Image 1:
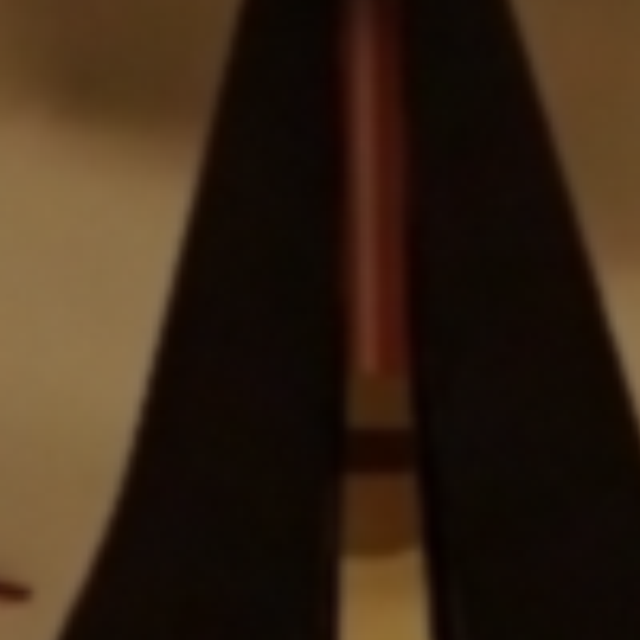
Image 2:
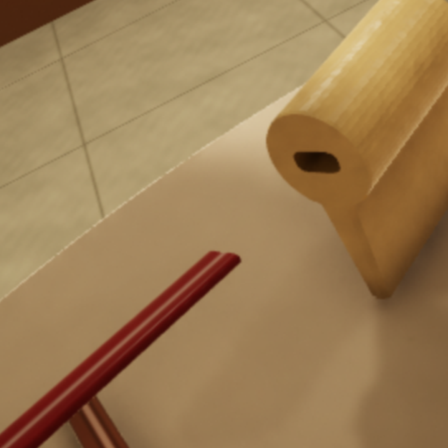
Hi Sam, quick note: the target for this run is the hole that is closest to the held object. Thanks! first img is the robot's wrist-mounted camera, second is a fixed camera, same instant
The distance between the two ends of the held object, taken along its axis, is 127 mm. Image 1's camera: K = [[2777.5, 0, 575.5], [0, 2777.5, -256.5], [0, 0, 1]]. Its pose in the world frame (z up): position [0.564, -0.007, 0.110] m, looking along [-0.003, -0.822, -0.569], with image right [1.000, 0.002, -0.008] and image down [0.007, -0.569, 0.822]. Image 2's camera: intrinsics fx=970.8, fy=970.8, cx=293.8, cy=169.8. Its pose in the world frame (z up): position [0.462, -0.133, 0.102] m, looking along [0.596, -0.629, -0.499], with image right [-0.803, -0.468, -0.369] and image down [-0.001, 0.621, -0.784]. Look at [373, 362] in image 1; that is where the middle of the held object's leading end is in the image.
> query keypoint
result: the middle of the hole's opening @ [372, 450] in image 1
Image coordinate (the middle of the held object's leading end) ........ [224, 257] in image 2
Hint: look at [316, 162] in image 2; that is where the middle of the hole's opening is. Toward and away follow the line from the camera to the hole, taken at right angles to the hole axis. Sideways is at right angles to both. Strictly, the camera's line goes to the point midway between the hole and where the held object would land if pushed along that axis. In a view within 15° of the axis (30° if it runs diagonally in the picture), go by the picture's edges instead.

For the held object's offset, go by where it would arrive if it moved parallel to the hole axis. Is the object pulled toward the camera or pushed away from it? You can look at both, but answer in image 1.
pulled
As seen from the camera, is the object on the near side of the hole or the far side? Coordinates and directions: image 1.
near
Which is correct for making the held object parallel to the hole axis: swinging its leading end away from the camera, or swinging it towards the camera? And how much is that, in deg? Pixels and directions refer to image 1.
towards, 9 deg
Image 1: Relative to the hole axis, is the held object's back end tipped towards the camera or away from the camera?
towards
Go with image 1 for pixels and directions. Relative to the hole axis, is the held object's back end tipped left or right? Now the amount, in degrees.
0 deg
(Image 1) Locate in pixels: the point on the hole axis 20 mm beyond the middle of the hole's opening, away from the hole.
[370, 356]
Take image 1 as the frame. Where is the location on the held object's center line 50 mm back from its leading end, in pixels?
[371, 163]
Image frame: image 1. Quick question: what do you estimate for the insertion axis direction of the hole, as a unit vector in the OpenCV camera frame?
[-0.05, 0.57, 0.82]
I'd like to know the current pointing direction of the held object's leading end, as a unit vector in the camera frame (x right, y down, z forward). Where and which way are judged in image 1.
[-0.06, 0.43, 0.90]
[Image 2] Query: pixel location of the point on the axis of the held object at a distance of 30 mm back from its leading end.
[64, 399]
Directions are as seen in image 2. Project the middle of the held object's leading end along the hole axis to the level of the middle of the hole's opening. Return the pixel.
[310, 152]
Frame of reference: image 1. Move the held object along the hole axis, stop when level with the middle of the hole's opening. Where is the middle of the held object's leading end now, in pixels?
[375, 473]
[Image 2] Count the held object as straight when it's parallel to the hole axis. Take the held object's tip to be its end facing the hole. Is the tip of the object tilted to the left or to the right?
The tip is tilted to the right.
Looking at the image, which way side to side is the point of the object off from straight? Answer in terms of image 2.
Right
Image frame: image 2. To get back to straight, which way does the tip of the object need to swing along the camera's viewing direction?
Toward the camera
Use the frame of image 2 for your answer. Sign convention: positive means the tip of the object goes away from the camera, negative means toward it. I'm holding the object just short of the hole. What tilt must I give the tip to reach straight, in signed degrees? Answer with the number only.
-5
